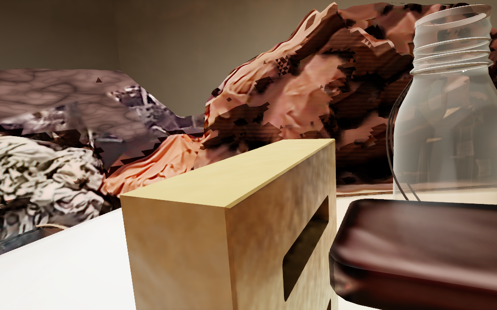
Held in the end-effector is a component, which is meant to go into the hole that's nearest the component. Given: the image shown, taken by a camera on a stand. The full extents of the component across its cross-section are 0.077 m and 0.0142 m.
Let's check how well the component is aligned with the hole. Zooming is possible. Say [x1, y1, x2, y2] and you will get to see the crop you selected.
[160, 0, 470, 310]
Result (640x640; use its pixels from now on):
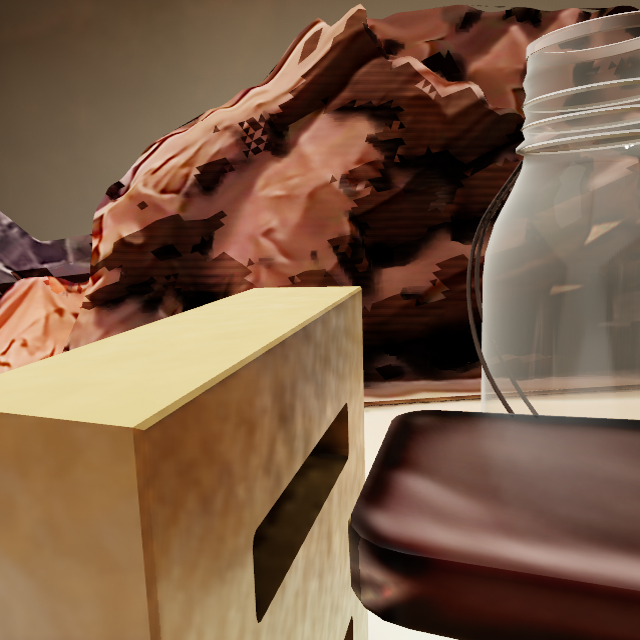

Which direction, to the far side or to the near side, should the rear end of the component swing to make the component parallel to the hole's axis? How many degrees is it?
far side, 1 deg

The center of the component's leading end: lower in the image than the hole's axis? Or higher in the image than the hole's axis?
higher

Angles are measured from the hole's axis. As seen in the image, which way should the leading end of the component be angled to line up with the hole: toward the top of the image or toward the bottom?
top
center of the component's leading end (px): (373, 485)
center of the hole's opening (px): (313, 486)
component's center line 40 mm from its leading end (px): (589, 509)
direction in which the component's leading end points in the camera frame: [-0.89, 0.02, 0.46]
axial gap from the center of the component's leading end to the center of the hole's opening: 13.6 mm
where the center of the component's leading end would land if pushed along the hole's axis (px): (314, 477)
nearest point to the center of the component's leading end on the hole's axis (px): (373, 494)
